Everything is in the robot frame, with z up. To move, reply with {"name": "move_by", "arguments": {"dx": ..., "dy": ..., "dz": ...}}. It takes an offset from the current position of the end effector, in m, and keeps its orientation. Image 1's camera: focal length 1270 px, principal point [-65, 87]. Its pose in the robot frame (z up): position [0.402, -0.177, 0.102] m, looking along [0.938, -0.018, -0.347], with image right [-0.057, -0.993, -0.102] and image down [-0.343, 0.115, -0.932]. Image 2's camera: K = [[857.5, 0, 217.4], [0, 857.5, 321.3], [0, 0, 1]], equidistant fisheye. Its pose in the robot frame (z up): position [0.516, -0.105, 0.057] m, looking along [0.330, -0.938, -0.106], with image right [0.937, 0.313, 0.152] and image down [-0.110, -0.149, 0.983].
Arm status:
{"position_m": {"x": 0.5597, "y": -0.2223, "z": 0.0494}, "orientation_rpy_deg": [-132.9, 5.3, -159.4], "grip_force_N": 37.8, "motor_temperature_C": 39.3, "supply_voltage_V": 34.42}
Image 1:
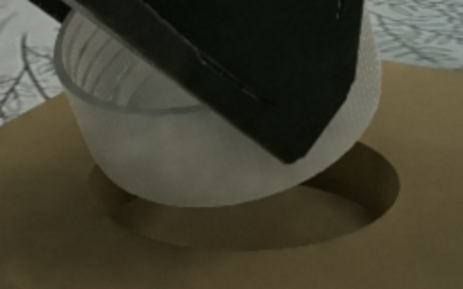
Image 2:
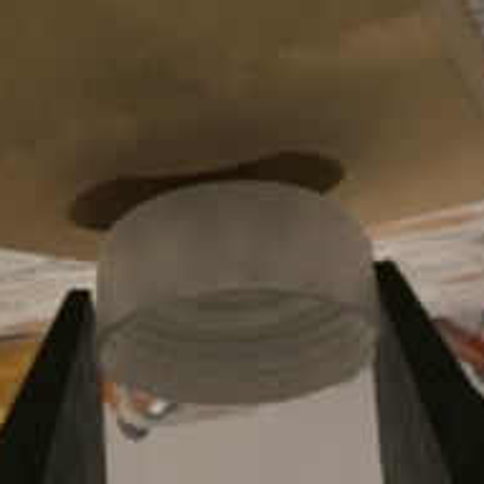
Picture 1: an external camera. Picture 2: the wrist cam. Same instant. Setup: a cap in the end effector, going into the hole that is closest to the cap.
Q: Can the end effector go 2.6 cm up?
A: {"name": "move_by", "arguments": {"dx": 0.0000, "dy": 0.0000, "dz": 0.0260}}

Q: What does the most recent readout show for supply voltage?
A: 34.42 V
